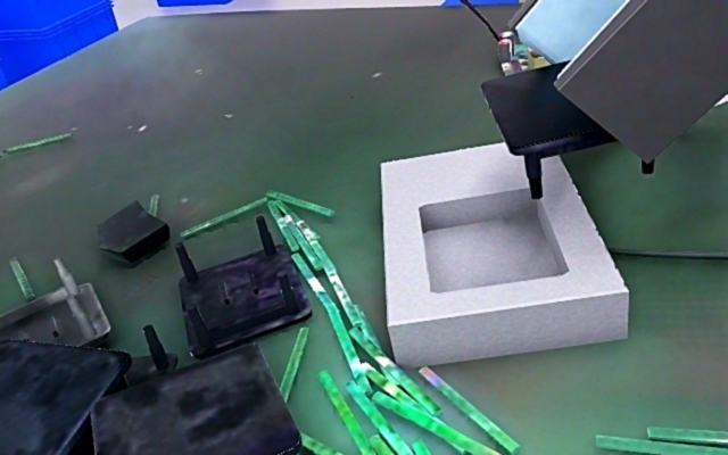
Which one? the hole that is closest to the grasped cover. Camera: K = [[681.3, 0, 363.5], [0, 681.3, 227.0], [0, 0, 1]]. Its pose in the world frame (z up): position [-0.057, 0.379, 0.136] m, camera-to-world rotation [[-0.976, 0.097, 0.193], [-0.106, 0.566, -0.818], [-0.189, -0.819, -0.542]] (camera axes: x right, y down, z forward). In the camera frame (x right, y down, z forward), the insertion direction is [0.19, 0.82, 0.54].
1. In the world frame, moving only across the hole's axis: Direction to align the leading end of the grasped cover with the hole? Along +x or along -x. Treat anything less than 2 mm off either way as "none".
+x
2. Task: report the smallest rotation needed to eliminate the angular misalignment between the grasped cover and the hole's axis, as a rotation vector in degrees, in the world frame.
[1, -3, 0]
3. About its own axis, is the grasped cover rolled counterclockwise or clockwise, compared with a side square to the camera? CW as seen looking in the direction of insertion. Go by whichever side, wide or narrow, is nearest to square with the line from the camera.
counterclockwise
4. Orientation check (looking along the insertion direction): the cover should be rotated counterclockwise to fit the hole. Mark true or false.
False
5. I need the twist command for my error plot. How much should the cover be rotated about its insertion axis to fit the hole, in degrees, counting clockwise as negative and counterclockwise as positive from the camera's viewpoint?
-2°
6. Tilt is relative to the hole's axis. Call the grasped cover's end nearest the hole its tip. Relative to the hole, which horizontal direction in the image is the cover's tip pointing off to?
Right
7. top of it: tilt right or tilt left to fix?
right
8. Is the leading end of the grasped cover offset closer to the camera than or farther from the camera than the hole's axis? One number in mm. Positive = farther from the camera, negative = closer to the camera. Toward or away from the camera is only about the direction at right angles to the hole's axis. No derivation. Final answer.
+6.1
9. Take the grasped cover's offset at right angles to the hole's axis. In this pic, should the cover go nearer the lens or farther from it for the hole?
Nearer
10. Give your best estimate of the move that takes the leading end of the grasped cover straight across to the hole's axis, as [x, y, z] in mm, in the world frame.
[25.7, 4.7, 0.0]
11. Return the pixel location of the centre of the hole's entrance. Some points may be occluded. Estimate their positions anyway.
(486, 236)
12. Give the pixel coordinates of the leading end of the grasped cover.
(572, 152)
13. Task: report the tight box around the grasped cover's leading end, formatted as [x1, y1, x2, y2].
[501, 109, 657, 201]
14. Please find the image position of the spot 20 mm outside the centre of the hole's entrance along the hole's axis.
(480, 178)
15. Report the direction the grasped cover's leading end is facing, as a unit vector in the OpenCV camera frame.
[0.25, 0.81, 0.54]
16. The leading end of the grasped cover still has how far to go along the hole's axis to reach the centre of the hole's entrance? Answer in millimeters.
22.6 mm
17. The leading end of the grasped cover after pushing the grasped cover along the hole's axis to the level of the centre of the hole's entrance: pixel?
(573, 218)
